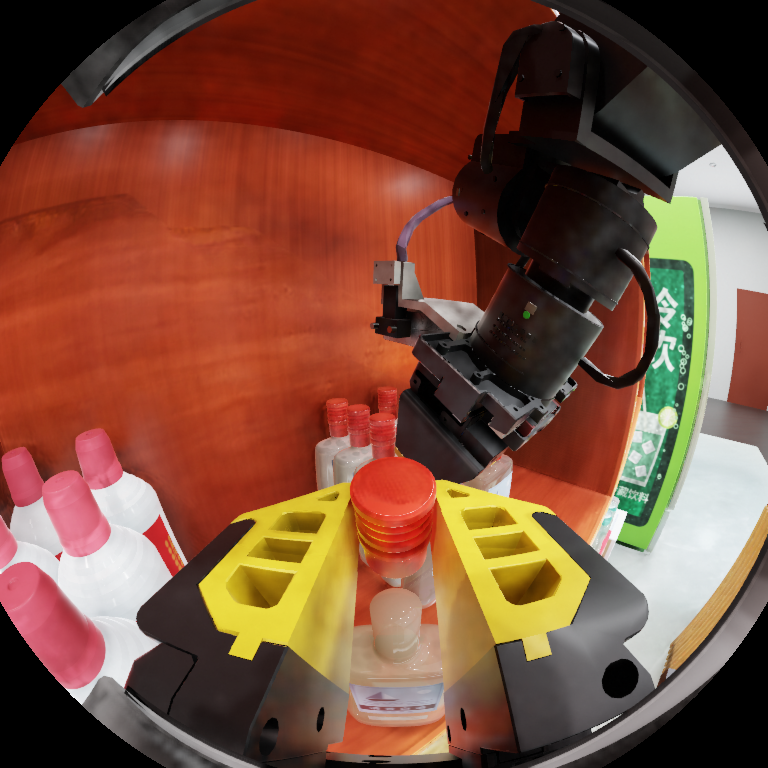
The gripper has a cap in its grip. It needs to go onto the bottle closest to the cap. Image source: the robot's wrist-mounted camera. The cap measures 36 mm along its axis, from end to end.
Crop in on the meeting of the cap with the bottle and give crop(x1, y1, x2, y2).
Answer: crop(290, 380, 560, 650)
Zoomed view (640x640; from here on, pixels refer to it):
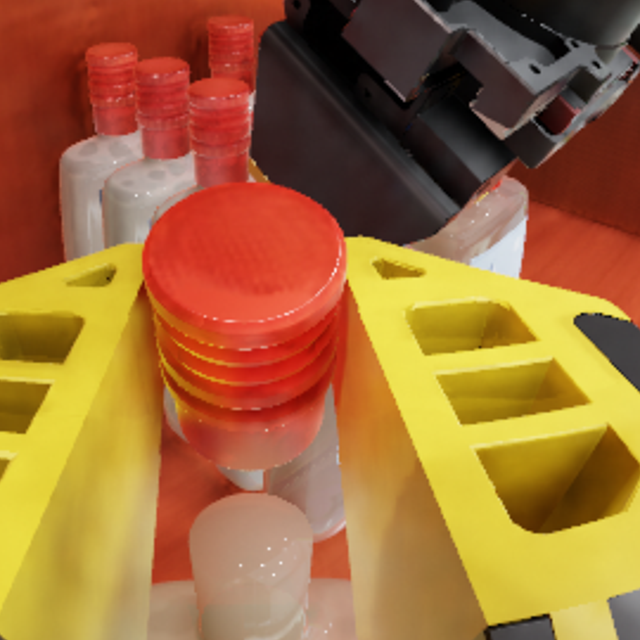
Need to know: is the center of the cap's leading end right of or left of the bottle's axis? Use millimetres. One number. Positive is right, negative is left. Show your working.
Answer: Lower end at (250, 409), bottle at (250, 537)
Gap along the axis ≈ 19.0 mm
Pushed straight on, it lands at (252, 487)
Its miss has a component of 3.0 px right
Scale that way ≈ 6.53 px/mm
Offset = 3.0 / 6.53 = 0.5 mm
Answer: 0.5
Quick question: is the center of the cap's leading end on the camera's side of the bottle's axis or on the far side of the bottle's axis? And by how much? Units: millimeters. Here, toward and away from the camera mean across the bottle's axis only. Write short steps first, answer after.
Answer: Lower end at (250, 409), bottle at (250, 537)
Gap along the axis ≈ 19.0 mm
Pushed straight on, it lands at (252, 487)
Its miss has a component of 50.0 px away from the camera
Scale that way ≈ 4.86 px/mm
Offset = 50.0 / 4.86 = 10.3 mm
Answer: far side, 10.3 mm
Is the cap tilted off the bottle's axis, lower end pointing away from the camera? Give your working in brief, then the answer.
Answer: Lower end at (250, 409)
30 mm back along its center line: (245, 283)
If it were straight, that would be at (246, 239)
The difference has a component of 36.2 px towards the camera
At about 4.66 px/mm, that's 36.2 / 4.66 = 7.8 mm
Its top leans asin(7.8 / 30) = 15° that way, so its lower end points away from the camera
Answer: yes
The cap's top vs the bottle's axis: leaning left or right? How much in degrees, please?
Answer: 0°
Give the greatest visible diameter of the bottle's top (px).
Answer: 124 px
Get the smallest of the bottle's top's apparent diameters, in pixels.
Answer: 93 px
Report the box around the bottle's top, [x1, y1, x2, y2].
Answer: [188, 492, 312, 586]
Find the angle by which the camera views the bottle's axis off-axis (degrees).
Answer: 34°
